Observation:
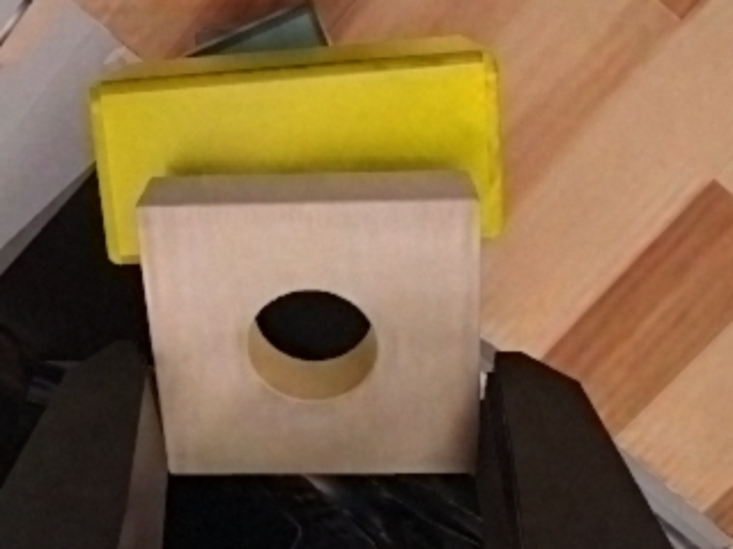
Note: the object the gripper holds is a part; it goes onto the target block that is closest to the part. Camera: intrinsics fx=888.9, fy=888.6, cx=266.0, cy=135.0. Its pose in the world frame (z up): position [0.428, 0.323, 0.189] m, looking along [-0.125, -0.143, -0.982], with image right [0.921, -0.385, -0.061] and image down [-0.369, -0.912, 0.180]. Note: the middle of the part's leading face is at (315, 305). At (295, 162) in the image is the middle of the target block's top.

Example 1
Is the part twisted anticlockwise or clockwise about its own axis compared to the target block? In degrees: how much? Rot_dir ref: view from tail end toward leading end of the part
clockwise, 2.1°
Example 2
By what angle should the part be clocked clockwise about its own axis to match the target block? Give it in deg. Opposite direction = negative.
-2.1
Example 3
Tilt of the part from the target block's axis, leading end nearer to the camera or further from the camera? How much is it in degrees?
nearer, 9.4°
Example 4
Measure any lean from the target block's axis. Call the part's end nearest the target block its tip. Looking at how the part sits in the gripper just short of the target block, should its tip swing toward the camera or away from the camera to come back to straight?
Its tip should swing 9.4° away from the camera.
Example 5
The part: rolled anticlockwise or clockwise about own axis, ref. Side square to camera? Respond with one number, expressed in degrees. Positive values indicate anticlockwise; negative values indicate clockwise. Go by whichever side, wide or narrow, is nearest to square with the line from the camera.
5.0
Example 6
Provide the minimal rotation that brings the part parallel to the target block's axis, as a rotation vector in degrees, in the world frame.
[-8, 4, 0]
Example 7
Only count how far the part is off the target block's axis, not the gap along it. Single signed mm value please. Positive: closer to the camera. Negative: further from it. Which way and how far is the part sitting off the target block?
-20
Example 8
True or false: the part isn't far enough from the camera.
False
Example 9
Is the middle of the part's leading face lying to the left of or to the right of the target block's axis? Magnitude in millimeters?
right, 4 mm
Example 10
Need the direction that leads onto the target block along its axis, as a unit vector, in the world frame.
[0.00, 0.00, -1.00]
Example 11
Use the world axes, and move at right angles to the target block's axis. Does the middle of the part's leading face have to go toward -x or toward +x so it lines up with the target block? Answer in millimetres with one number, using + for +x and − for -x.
5
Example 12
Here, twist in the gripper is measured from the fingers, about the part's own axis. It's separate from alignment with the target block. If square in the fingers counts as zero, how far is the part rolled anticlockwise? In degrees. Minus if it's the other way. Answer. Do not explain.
1.3
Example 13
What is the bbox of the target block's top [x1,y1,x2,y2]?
[84, 48, 506, 268]
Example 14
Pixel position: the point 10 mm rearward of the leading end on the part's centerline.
(313, 344)
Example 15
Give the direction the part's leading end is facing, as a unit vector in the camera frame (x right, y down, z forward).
[0.07, -0.34, 0.94]
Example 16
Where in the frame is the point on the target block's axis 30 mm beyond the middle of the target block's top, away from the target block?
(287, 217)
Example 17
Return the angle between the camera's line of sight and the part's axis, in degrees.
30.6°
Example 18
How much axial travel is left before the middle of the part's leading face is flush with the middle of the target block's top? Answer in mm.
Unclear from nearly end-on: roughly 0 to 12 mm. A side view would help.
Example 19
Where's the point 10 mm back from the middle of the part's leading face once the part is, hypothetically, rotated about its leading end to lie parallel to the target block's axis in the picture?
(314, 333)
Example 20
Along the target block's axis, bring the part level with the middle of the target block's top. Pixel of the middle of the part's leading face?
(315, 291)
